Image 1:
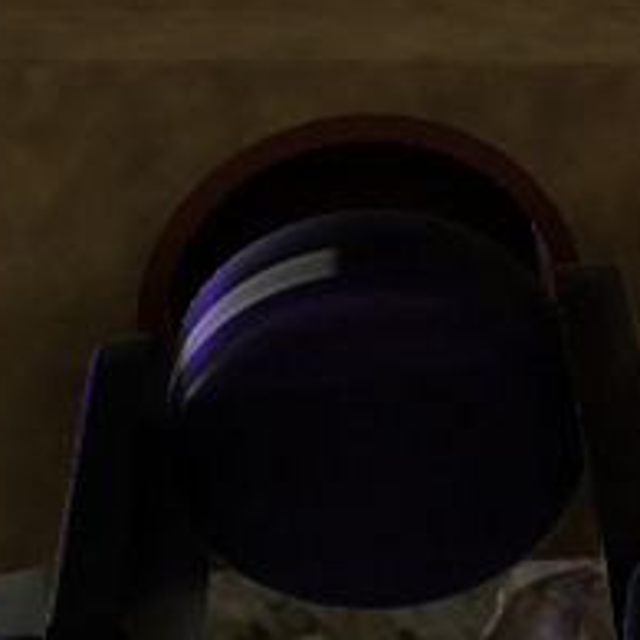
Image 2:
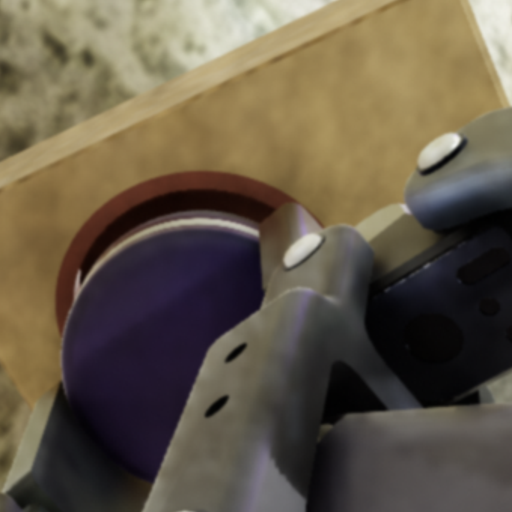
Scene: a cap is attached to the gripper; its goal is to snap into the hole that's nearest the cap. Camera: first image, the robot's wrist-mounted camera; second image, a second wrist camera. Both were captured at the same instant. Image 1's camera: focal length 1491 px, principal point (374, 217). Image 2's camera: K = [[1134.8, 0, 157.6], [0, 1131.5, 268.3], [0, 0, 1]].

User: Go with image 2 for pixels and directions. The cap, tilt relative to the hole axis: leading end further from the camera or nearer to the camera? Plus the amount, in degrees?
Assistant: Further, 10°
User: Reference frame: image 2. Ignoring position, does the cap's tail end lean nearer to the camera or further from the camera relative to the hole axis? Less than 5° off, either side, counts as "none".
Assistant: Nearer
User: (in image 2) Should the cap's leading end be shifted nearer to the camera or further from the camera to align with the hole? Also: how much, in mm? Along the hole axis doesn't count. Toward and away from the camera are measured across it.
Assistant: Further, 0.3 mm
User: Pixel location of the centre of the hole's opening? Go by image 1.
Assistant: (363, 323)
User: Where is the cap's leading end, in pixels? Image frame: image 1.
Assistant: (371, 371)
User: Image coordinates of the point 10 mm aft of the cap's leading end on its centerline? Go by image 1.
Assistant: (374, 438)
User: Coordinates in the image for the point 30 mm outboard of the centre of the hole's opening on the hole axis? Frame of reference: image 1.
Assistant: (398, 488)
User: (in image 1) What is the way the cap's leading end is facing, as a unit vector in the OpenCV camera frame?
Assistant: [-0.03, -0.56, 0.83]
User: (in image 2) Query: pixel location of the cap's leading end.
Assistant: (201, 336)
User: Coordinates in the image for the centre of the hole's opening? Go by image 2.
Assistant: (202, 310)
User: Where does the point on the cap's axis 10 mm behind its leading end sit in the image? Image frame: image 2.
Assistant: (199, 357)
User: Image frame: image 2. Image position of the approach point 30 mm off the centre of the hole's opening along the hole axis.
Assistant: (198, 408)
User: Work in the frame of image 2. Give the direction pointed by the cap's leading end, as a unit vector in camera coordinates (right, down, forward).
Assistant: [0.06, -0.26, 0.96]
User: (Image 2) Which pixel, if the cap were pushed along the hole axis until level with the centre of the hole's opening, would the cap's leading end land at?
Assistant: (202, 308)
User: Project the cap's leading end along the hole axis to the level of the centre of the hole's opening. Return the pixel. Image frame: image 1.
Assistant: (362, 326)
